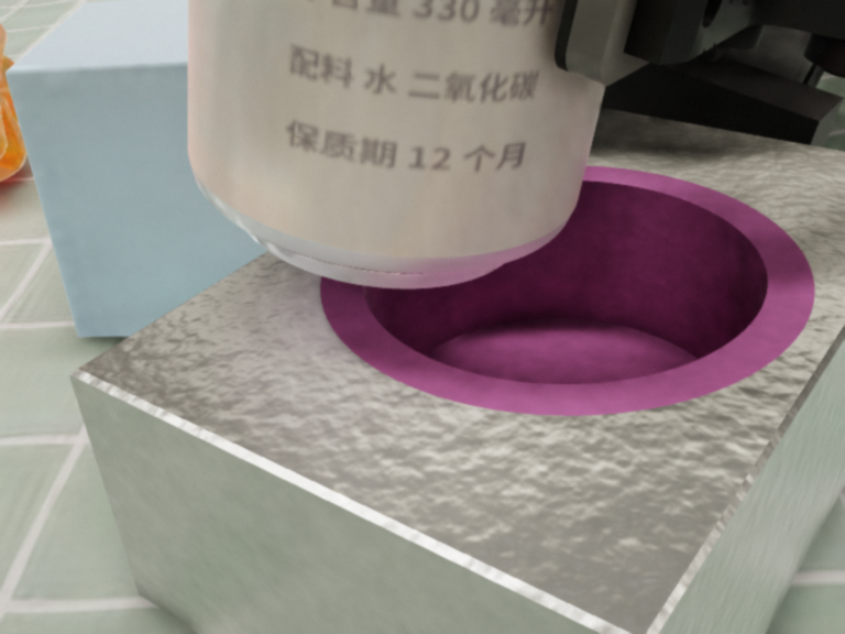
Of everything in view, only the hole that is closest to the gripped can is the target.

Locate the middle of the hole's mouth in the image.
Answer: (559, 265)
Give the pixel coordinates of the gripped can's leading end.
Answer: (380, 213)
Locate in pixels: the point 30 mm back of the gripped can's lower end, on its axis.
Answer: (401, 43)
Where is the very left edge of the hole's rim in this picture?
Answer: (362, 274)
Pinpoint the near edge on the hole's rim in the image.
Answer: (582, 383)
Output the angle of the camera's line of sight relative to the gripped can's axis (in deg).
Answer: 62°
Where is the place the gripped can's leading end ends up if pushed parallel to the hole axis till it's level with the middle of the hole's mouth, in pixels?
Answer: (384, 255)
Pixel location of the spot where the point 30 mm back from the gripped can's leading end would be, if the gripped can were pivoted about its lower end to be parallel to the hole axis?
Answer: (363, 41)
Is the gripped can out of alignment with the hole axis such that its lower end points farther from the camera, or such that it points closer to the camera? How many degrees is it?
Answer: farther, 1°
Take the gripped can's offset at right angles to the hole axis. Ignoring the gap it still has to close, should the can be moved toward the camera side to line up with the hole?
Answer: Yes
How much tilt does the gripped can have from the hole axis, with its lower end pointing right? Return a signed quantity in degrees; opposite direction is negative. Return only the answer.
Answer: -11
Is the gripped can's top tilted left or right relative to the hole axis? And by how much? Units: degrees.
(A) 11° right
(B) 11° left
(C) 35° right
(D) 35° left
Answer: A
